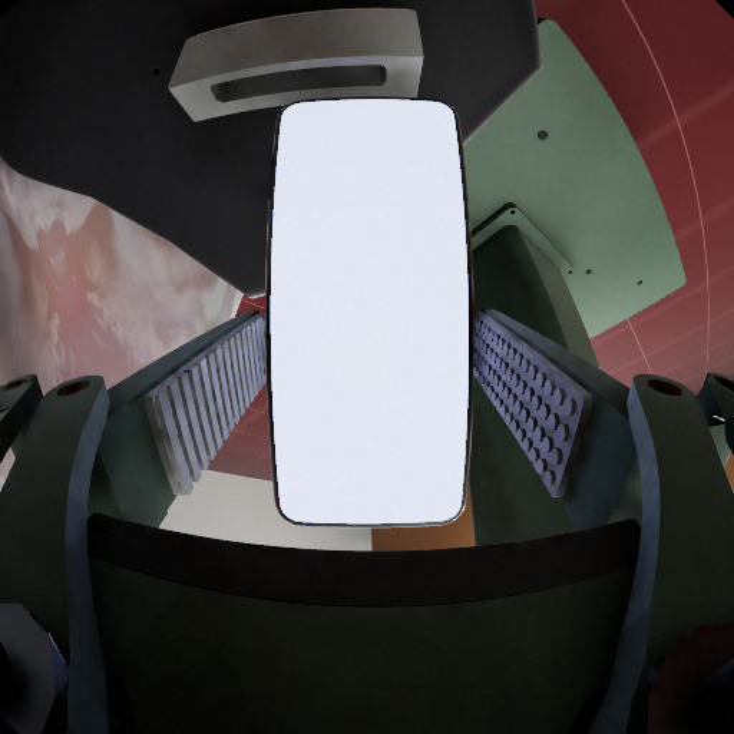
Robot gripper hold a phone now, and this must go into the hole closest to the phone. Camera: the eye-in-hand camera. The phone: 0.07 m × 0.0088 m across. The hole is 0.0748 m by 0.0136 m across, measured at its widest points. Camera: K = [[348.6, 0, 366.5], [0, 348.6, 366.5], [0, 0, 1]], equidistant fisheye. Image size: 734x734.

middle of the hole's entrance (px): x=295, y=80
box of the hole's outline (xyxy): [207, 65, 387, 103]
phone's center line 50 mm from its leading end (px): x=368, y=210
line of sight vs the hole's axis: 44.9°
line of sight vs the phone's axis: 50.5°
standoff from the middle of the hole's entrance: 14.8 mm
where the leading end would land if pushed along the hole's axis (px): x=367, y=76
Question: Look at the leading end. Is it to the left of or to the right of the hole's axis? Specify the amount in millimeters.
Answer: right, 29.2 mm
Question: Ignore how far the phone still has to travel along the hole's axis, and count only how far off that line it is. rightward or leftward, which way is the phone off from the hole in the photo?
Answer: rightward
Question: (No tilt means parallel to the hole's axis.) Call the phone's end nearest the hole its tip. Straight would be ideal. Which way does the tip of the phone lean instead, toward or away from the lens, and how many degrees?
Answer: Toward the lens, 2.5°
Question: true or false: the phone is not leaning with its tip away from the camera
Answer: true
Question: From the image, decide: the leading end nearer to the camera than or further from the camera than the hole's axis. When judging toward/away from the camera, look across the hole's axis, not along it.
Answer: nearer
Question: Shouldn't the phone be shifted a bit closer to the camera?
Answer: No
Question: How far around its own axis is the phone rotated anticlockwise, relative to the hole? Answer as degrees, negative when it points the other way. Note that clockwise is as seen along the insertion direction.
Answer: -0.4
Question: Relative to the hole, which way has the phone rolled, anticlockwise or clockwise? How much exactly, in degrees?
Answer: clockwise, 0.4°
